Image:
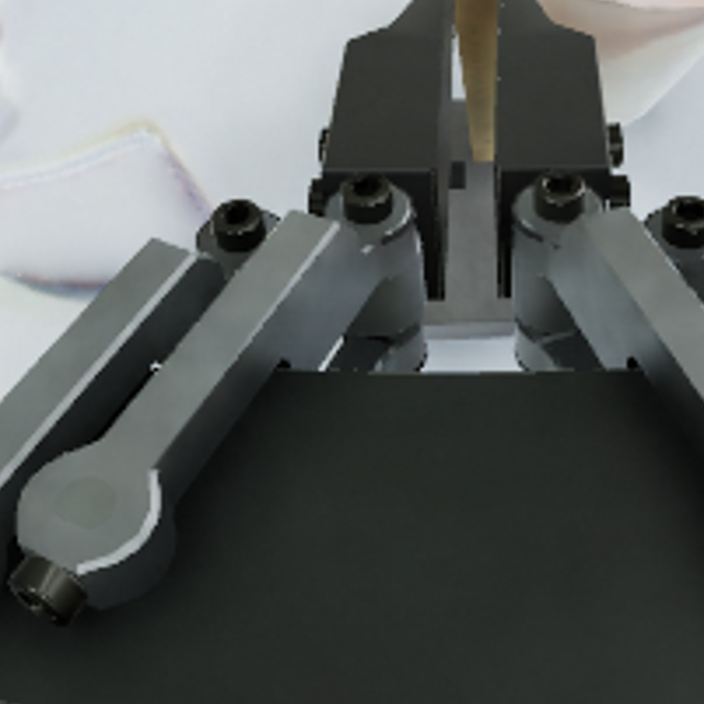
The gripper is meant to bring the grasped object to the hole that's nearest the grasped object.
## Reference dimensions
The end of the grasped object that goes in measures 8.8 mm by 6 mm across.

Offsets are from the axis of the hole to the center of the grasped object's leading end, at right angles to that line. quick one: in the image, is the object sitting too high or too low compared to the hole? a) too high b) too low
a
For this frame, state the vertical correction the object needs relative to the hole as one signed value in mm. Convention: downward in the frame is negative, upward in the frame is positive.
-6.1 mm
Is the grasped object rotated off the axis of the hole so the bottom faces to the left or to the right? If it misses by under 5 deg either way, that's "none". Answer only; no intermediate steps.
none
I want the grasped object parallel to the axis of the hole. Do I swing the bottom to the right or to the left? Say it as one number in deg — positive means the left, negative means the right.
1
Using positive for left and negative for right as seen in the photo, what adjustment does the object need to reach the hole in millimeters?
+11.1 mm
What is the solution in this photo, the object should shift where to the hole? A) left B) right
A
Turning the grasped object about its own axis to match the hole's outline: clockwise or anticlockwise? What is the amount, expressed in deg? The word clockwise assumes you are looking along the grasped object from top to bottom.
3 deg clockwise
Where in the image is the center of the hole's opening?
(445, 175)
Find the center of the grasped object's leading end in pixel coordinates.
(490, 149)
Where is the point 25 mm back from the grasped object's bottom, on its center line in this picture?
(487, 120)
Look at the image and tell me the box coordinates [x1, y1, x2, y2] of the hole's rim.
[425, 161, 465, 190]
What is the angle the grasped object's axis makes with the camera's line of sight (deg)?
15
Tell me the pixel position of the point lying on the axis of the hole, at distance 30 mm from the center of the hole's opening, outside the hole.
(439, 144)
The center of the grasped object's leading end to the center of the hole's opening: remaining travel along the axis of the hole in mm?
Can't tell exactly from nearly end-on: about 0 to 14 mm. A look from the side would settle it.
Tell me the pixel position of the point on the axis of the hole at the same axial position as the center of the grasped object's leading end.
(444, 172)
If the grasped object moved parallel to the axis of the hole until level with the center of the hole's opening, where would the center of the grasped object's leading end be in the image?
(490, 153)
